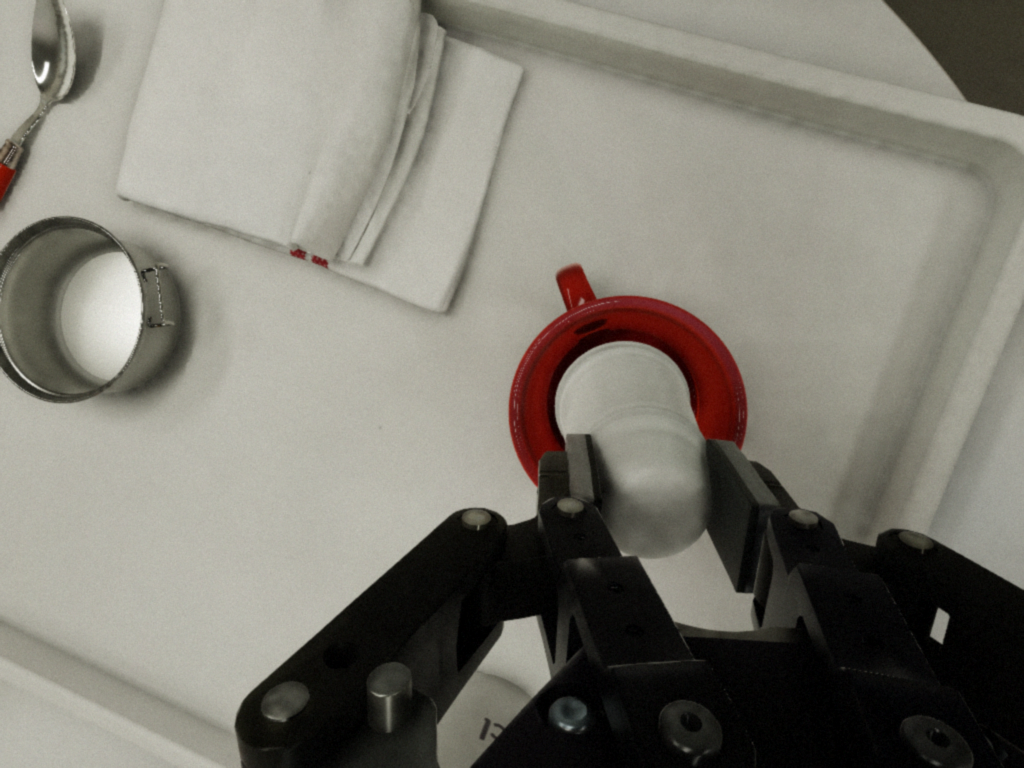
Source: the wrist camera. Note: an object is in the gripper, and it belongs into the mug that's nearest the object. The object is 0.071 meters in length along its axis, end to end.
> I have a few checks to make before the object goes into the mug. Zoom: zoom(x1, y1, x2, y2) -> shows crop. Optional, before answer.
zoom(400, 170, 780, 550)
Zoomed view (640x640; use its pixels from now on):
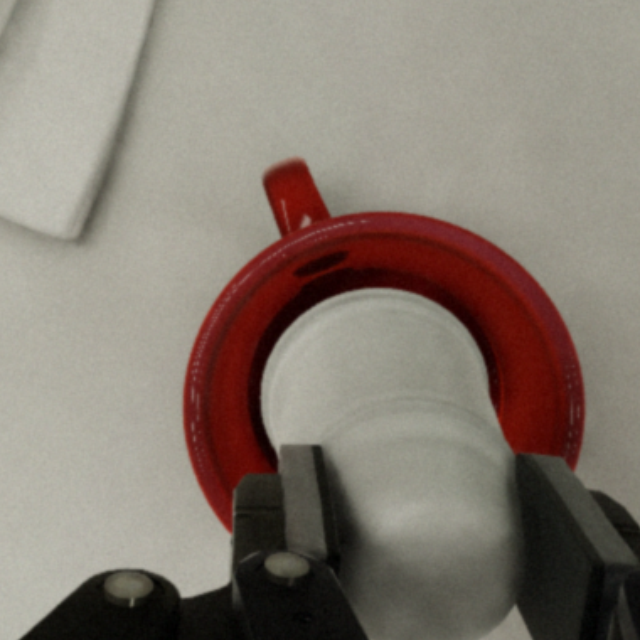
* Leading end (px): (372, 395)
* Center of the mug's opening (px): (379, 409)
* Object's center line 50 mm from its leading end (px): (412, 512)
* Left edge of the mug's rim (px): (202, 407)
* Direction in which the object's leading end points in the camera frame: [0.04, -0.34, 0.94]
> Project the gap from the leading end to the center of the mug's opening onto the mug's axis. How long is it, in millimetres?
Can't tell exactly when looking along the axis: about 19 to 45 mm. A look from the side would help.
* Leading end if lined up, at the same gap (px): (381, 417)
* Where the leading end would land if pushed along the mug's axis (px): (371, 389)
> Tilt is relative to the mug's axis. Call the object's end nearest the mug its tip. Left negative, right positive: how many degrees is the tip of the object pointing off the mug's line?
-7°
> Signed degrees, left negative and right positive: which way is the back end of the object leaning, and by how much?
+7°
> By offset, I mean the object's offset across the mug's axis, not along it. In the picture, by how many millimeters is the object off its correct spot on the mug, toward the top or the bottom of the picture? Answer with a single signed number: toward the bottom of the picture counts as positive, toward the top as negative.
-4.6 mm
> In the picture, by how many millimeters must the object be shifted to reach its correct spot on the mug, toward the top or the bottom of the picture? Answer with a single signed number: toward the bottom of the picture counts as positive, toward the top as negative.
+4.6 mm
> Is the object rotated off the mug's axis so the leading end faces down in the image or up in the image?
Up
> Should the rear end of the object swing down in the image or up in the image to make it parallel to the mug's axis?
Up
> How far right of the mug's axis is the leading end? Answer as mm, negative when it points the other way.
-1.7
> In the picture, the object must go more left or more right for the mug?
More right
